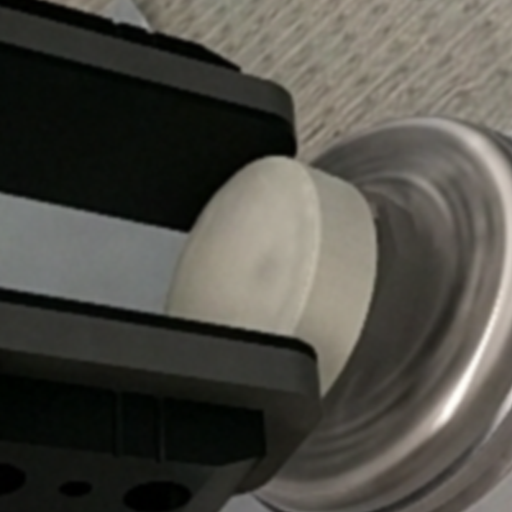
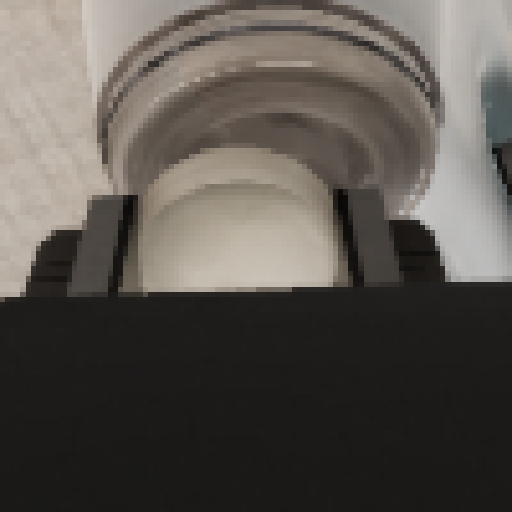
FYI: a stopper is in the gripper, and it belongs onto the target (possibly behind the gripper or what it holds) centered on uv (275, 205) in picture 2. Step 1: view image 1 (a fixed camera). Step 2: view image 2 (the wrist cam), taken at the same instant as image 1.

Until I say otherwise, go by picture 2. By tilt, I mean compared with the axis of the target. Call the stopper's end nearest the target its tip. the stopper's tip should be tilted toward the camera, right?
yes
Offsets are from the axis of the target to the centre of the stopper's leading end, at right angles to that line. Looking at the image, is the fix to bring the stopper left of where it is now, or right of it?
The fix is to bring it right.
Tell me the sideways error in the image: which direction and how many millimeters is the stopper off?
Left, 6.0 mm
